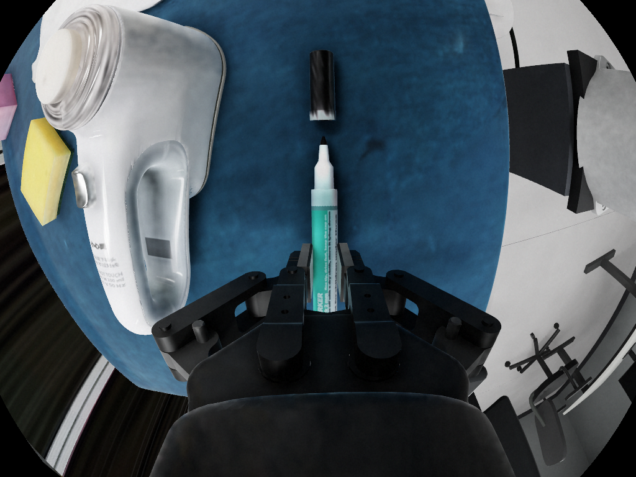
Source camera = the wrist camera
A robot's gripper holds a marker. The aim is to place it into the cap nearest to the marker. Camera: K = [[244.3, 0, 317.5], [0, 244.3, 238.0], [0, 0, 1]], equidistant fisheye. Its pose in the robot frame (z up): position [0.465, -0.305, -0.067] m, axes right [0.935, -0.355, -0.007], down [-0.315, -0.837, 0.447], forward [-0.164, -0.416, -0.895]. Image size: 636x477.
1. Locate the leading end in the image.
[323, 136]
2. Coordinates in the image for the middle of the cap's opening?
[322, 120]
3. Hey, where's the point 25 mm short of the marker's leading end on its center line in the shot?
[324, 175]
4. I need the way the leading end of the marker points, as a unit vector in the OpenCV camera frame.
[-0.01, -0.99, -0.15]
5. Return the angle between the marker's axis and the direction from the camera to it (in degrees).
74
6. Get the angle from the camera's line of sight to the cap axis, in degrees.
89
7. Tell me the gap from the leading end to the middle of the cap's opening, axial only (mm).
10.5
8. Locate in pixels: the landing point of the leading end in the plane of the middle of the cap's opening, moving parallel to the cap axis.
[323, 120]
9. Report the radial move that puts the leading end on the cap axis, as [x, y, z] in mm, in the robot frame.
[-0.2, 0.1, 2.2]
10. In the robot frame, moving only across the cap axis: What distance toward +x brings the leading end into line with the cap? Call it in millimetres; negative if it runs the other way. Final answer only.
-0.2
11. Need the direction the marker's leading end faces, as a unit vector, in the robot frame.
[0.32, 0.89, -0.31]
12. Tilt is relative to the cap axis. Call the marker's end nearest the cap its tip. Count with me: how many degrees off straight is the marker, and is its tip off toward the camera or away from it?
18 degrees, away from the camera.
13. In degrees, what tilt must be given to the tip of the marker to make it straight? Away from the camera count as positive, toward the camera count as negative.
-18°
